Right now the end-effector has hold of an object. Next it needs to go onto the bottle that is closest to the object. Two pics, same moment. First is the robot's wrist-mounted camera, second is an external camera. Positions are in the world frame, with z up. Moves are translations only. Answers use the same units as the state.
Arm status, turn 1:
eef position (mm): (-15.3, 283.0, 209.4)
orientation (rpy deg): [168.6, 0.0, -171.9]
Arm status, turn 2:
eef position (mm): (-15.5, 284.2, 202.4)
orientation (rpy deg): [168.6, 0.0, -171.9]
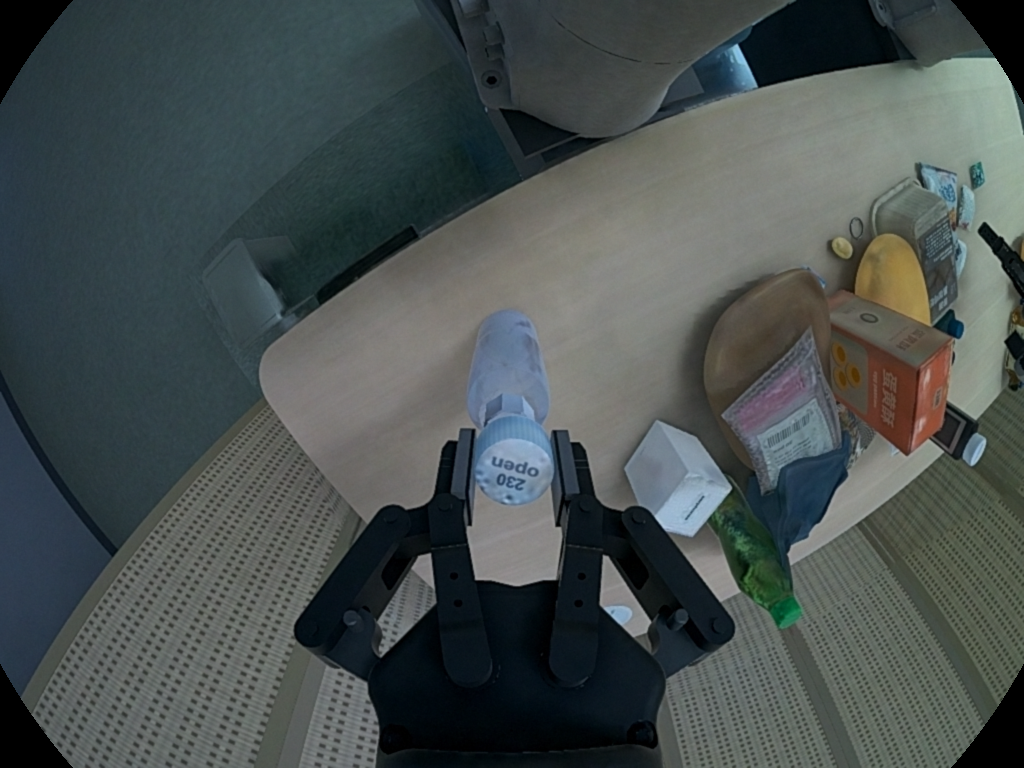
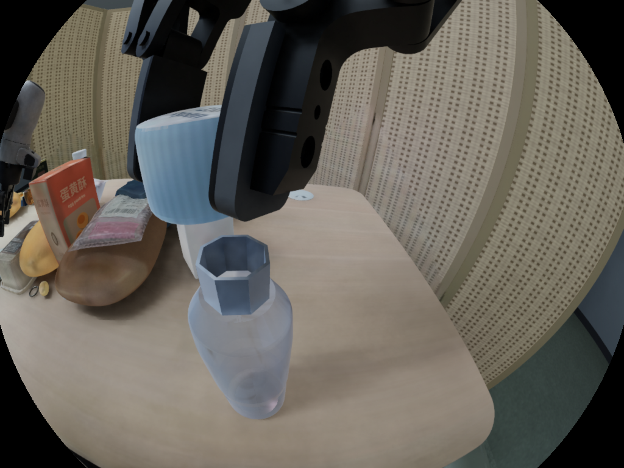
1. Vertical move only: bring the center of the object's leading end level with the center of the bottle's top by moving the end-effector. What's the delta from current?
(0.0, 0.0, -26.8)
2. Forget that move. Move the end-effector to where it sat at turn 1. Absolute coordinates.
(-15.3, 283.0, 209.4)
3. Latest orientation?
[168.6, 0.0, -171.9]
